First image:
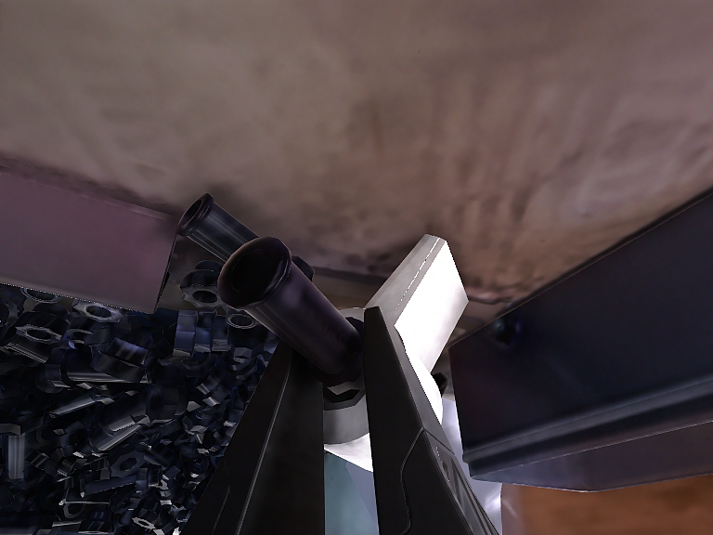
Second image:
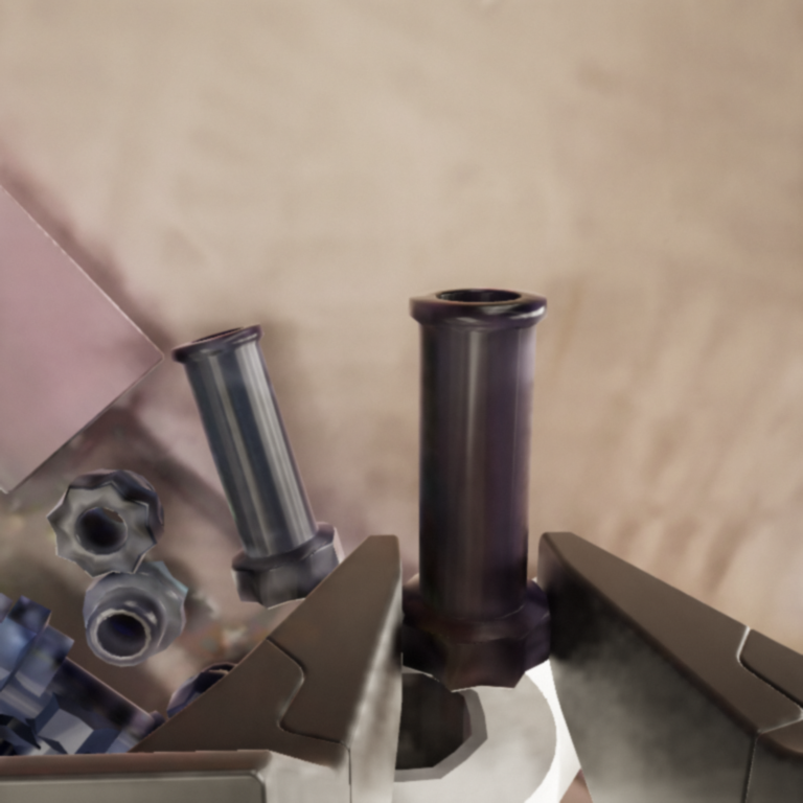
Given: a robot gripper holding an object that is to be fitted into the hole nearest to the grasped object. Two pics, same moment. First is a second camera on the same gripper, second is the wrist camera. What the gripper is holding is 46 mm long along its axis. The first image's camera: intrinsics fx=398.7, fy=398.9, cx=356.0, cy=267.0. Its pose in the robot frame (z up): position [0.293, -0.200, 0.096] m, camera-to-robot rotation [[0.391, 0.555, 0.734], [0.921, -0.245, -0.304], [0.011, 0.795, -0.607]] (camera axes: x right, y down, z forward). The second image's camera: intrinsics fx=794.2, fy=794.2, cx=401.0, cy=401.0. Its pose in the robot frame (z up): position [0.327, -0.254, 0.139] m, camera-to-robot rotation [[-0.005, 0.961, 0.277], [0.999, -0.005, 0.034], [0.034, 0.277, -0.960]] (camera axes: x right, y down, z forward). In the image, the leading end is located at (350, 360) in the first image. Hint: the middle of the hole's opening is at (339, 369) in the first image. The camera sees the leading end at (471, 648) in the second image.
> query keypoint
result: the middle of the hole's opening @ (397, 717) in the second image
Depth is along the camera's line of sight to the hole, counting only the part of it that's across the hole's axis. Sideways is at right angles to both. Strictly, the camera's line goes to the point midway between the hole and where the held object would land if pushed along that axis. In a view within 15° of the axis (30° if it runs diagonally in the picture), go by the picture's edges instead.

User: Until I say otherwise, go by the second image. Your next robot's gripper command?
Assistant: Shift the object 9.8 mm left and 3.2 mm farther from the camera. Then push it straight in.
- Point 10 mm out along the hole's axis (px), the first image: (325, 357)
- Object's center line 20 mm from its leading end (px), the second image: (474, 506)
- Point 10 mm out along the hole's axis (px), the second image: (397, 654)
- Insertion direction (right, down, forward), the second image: [0.00, 0.96, 0.28]
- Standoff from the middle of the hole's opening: 13.3 mm
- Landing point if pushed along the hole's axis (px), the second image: (468, 735)
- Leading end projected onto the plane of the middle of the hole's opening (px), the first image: (368, 377)
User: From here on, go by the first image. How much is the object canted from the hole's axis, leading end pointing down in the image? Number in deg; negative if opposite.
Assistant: -1
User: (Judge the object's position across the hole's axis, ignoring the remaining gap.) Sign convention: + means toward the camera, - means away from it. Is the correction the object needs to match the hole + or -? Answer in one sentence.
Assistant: The correction is -.
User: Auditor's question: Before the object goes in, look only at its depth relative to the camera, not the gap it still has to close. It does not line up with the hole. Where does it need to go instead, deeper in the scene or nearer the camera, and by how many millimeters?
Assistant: Deeper in the scene, 9.5 mm
